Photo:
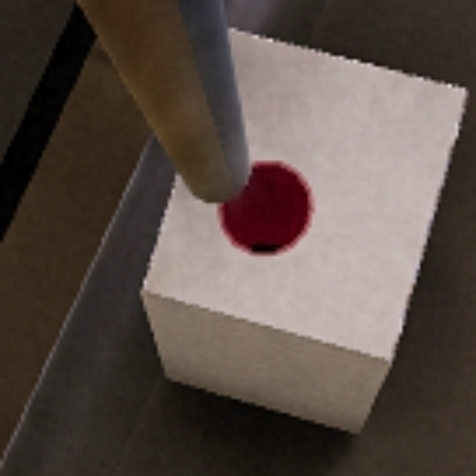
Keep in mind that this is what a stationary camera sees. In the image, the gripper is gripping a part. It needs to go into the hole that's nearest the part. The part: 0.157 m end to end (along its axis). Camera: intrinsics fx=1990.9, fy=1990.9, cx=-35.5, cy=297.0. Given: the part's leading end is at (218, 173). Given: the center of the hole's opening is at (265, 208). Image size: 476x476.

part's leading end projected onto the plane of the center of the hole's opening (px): (224, 255)
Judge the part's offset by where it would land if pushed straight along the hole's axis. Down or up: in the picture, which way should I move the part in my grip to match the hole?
up
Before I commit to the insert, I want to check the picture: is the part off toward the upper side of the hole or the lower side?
It's off toward the lower side in the picture.
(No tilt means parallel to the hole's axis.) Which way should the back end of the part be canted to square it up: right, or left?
It should be canted right.
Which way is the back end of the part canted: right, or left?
It's canted left.
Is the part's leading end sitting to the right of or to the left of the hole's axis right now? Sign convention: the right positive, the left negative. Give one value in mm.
-3
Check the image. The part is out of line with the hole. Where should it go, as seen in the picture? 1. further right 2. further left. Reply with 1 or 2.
1
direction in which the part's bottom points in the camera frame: [0.21, 0.17, 0.96]
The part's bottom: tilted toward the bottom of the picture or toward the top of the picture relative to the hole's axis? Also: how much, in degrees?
0°
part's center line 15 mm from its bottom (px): (192, 102)
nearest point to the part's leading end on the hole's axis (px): (268, 117)
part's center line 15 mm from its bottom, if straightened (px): (213, 101)
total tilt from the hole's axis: 4°
